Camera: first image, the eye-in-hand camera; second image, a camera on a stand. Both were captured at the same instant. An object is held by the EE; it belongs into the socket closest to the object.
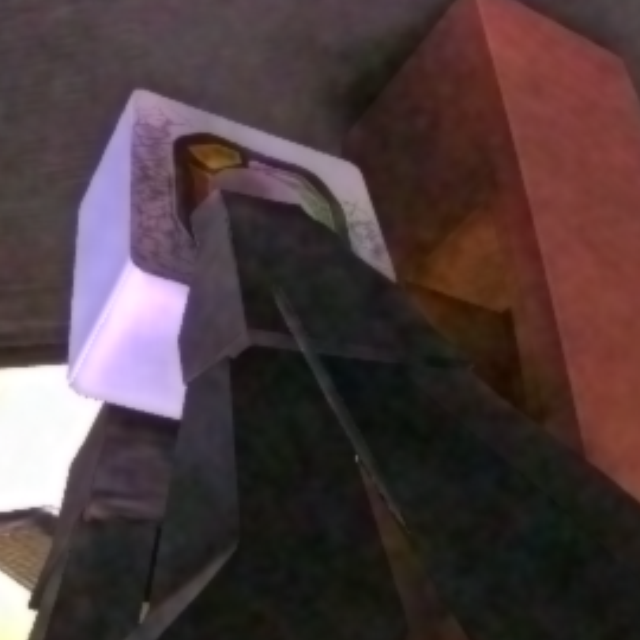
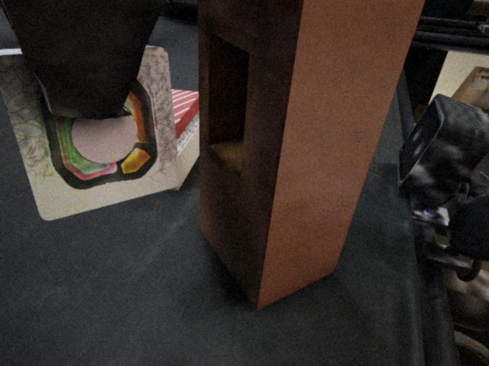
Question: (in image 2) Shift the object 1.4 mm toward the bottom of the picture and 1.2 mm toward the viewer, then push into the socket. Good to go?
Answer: No. Swing the object's rear end 3° away from the viewer, pivoting on its leading end. Roll it 12° clockwise, as seen from its rear end. Then make that move, and guide it straight in.
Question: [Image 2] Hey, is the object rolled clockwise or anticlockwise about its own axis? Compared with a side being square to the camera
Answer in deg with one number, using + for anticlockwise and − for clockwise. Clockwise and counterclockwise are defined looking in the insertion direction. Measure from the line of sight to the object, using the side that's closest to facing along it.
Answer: -14
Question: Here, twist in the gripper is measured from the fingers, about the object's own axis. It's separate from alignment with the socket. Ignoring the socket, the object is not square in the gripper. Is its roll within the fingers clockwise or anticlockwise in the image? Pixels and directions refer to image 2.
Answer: Anticlockwise
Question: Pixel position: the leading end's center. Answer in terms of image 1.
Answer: (347, 301)
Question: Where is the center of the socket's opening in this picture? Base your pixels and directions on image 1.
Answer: (458, 340)
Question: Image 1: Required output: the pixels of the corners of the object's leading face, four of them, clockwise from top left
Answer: (359, 165), (418, 345), (334, 452), (295, 266)
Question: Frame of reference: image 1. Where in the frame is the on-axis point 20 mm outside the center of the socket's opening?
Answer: (348, 305)
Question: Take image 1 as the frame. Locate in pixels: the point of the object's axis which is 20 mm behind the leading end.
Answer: (219, 264)
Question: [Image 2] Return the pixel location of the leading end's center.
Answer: (160, 114)
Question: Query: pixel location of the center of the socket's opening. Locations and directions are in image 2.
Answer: (225, 107)
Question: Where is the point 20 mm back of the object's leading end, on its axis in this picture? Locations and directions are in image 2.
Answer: (89, 125)
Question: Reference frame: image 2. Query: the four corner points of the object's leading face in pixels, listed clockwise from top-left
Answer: (139, 43), (167, 47), (181, 185), (155, 163)
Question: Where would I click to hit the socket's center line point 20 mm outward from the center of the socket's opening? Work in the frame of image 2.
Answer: (166, 118)
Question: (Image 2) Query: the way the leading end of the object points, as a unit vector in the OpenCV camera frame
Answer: [0.83, -0.24, 0.49]
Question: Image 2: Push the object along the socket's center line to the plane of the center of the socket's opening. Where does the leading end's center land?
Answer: (223, 103)
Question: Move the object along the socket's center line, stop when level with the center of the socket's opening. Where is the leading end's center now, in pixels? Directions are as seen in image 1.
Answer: (465, 339)
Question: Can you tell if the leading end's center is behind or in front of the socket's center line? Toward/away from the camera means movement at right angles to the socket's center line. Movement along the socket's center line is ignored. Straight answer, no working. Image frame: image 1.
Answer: in front
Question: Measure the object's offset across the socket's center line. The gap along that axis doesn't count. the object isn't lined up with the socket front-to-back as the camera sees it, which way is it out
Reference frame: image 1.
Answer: forward, toward the camera
